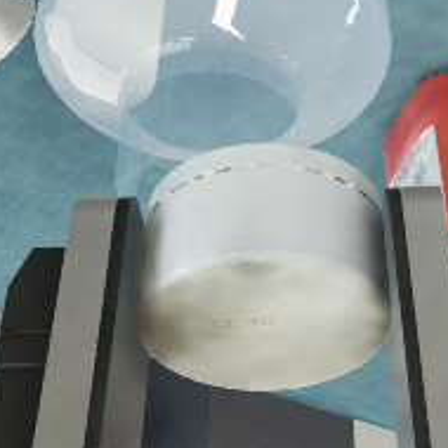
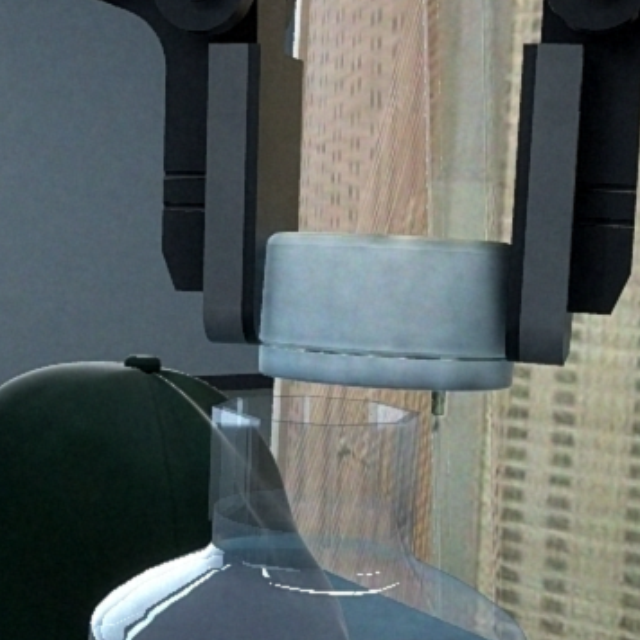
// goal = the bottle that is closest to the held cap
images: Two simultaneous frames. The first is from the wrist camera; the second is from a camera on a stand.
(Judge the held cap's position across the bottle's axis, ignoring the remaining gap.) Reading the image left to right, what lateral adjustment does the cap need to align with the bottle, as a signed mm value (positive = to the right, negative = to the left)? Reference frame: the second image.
-8 mm
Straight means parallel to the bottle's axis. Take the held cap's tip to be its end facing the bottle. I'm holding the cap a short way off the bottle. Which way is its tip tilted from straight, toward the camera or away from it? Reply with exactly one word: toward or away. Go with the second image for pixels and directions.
toward
